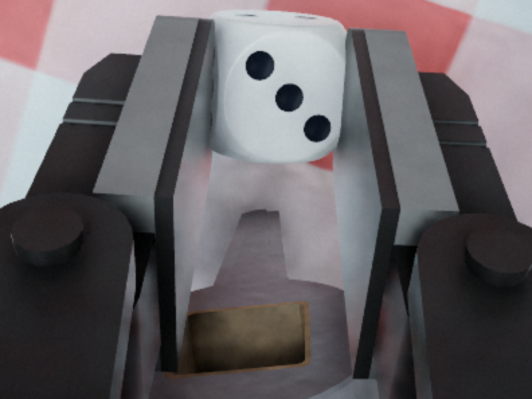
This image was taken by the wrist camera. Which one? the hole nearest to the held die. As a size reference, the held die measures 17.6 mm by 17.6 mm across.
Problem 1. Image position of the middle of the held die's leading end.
(268, 146)

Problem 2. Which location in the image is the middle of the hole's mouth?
(242, 336)

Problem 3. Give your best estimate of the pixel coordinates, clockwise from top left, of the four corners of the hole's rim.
(188, 313), (304, 303), (305, 363), (169, 375)

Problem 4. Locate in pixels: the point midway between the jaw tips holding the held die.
(275, 118)

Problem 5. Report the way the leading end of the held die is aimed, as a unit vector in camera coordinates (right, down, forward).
[-0.07, 0.96, 0.26]

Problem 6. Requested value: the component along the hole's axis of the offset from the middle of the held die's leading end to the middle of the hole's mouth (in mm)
28.1 mm

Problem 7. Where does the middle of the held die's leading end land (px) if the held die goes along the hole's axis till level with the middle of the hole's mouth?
(289, 334)

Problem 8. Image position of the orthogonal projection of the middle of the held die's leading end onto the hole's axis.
(218, 150)

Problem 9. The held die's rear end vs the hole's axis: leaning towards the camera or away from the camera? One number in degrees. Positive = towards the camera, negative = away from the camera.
2

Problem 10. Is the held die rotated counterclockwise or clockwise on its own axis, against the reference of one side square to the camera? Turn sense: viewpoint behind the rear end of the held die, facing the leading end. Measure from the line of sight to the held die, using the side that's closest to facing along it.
counterclockwise

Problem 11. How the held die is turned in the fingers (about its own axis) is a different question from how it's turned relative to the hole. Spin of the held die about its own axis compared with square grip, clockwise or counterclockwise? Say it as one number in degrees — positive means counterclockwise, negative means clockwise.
13

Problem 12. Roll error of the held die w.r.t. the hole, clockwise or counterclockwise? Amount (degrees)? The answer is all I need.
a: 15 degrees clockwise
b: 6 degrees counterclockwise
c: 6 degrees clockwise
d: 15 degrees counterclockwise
d

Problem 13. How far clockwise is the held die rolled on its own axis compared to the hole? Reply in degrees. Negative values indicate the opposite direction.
-15

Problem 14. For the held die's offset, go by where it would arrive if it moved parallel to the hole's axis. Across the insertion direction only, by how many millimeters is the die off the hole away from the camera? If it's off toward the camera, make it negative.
-1.2 mm

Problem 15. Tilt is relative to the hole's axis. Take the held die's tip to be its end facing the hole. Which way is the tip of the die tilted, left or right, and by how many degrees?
Left, 9 degrees

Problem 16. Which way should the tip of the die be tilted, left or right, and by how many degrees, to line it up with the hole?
Right, 9 degrees

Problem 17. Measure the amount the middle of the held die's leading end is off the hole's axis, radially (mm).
7.0 mm
